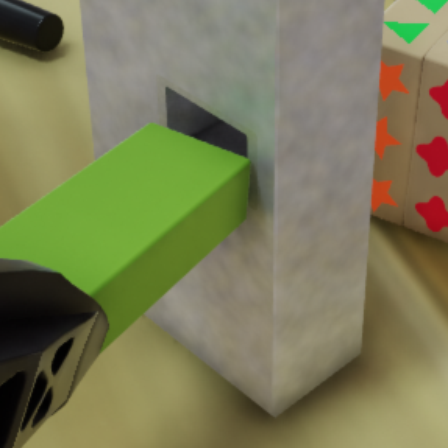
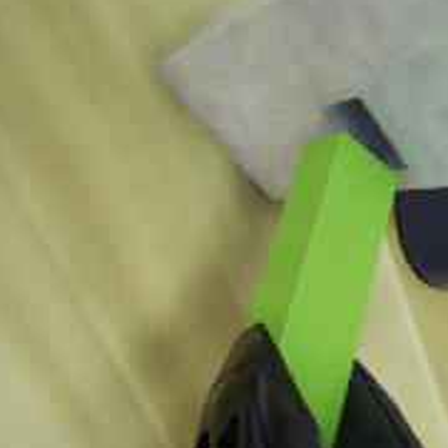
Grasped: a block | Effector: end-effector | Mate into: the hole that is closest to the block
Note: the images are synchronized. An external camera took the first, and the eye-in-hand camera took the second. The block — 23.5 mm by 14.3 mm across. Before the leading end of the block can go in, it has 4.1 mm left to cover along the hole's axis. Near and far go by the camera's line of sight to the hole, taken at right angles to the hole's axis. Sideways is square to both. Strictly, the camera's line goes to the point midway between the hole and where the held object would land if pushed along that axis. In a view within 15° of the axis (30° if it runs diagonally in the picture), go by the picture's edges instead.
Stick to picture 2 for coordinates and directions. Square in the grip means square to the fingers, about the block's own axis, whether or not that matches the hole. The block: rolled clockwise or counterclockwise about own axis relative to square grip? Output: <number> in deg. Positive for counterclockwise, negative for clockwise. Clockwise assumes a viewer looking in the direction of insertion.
-1
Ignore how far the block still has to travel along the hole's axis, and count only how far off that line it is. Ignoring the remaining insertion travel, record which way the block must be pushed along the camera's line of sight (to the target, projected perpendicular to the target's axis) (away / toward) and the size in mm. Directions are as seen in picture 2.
Toward, 4.4 mm
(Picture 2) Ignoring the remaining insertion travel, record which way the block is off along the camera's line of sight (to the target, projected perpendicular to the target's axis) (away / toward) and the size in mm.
Away, 4.4 mm
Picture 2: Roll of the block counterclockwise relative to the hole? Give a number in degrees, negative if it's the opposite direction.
-1
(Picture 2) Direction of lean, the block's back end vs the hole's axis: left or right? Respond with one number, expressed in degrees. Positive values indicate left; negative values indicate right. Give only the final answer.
-17
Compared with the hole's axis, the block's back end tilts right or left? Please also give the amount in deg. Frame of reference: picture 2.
right, 17°
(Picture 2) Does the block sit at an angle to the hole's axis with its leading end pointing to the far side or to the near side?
near side
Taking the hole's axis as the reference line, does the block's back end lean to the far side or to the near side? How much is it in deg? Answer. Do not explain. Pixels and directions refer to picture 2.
far side, 5°
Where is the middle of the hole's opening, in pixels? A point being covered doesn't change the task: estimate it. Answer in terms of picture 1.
(206, 141)
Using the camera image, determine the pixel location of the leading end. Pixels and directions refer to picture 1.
(199, 169)
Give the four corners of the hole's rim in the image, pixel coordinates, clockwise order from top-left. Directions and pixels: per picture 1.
(165, 85), (247, 135), (247, 199), (168, 147)
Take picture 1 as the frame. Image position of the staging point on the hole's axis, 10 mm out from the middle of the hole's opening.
(166, 161)
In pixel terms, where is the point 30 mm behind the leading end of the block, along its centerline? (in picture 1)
(104, 245)
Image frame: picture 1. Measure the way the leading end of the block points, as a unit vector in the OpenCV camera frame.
[0.42, -0.40, 0.81]
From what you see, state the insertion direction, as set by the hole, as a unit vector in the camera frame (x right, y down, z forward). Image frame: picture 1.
[0.67, -0.37, 0.65]
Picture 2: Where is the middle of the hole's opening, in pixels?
(363, 138)
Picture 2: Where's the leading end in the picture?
(353, 158)
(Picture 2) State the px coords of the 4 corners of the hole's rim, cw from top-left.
(318, 107), (359, 96), (409, 169), (368, 173)
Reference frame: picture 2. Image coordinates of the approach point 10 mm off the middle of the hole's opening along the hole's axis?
(345, 165)
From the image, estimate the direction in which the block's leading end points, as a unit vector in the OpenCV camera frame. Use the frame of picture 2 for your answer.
[0.24, -0.91, 0.35]
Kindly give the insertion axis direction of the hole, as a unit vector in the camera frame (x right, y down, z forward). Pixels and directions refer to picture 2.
[0.48, -0.75, 0.45]
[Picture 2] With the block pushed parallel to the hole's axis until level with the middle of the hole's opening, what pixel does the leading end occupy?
(360, 147)
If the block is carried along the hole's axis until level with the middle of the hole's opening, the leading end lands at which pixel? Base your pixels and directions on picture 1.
(215, 161)
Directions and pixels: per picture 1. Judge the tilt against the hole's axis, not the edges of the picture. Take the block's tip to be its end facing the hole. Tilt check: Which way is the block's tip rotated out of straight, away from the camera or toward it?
The tip is rotated 15° away from the camera.
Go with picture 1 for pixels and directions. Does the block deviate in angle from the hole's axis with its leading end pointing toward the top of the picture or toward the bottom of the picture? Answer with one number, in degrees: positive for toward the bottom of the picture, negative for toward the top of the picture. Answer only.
-8
